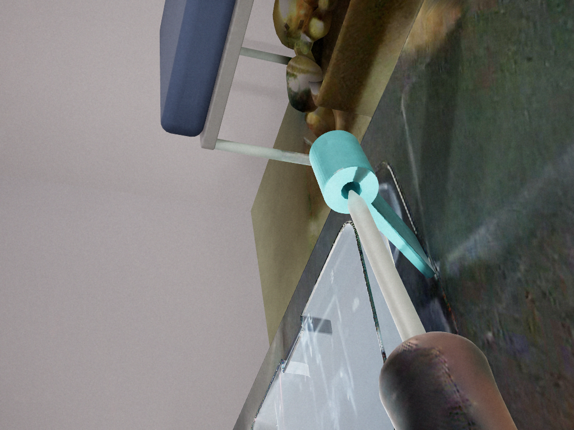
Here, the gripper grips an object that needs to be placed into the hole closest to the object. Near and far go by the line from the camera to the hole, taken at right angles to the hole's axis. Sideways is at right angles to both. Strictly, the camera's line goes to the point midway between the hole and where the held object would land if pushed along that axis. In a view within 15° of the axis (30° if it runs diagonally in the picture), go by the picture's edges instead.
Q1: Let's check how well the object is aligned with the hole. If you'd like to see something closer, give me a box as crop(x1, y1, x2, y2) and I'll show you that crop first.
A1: crop(300, 160, 400, 260)
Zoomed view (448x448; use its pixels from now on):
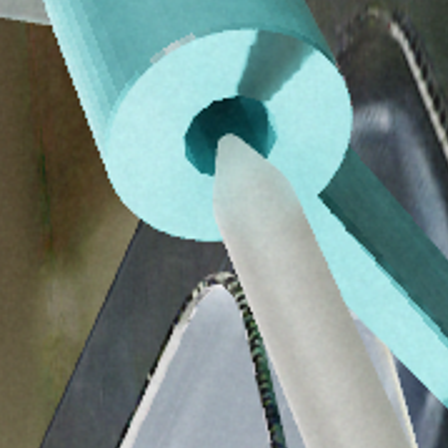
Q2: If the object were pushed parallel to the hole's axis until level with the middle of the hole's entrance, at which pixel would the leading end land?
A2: (225, 136)
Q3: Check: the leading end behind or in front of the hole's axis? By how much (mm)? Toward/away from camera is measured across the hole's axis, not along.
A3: 0 mm
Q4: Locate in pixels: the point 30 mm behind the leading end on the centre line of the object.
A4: (327, 383)
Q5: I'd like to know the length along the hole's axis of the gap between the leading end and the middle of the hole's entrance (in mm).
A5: 1 mm
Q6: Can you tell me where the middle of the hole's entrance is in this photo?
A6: (230, 137)
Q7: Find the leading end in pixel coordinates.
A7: (229, 144)
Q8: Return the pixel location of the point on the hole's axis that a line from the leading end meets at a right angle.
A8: (234, 145)
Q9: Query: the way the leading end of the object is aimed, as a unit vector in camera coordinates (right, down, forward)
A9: [-0.12, -0.51, 0.85]
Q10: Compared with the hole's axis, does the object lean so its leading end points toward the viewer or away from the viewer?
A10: away
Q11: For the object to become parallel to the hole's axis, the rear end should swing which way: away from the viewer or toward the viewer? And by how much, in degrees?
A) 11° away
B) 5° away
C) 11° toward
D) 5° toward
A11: B
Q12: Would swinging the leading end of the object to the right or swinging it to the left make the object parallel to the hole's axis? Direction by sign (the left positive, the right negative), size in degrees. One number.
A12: 1
